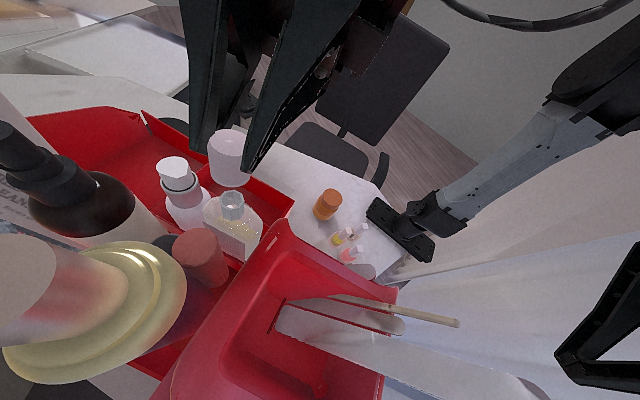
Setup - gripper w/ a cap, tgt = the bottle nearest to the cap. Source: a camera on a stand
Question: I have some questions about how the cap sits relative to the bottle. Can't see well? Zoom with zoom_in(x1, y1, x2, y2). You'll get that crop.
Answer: zoom_in(160, 130, 270, 240)
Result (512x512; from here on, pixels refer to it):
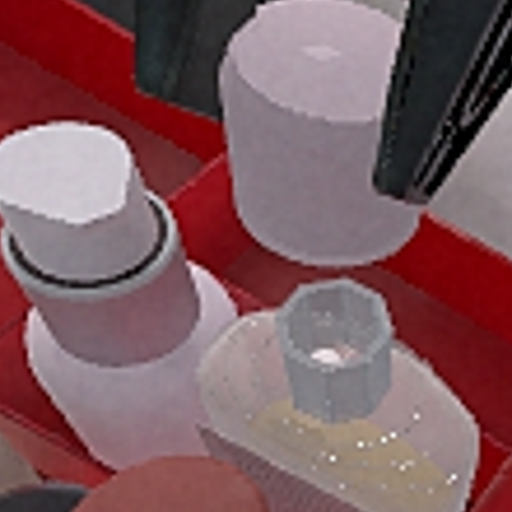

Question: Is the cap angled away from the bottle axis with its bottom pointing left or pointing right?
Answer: left

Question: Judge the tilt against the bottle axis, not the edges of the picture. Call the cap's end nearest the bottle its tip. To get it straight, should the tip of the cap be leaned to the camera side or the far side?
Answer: Lean it 4° to the far side.

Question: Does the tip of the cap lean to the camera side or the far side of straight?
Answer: It leans to the camera side, by 4°.

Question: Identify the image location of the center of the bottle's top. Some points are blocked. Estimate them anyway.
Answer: (334, 323)

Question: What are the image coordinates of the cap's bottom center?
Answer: (332, 200)

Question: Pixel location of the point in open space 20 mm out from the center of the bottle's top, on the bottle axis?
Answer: (327, 250)

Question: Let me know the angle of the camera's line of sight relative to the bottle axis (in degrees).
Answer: 30

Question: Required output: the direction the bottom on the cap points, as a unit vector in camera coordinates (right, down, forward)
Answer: [-0.36, 0.56, 0.75]

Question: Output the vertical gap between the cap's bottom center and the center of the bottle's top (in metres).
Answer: 0.0313

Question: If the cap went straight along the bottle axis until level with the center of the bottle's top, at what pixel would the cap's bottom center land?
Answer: (342, 323)
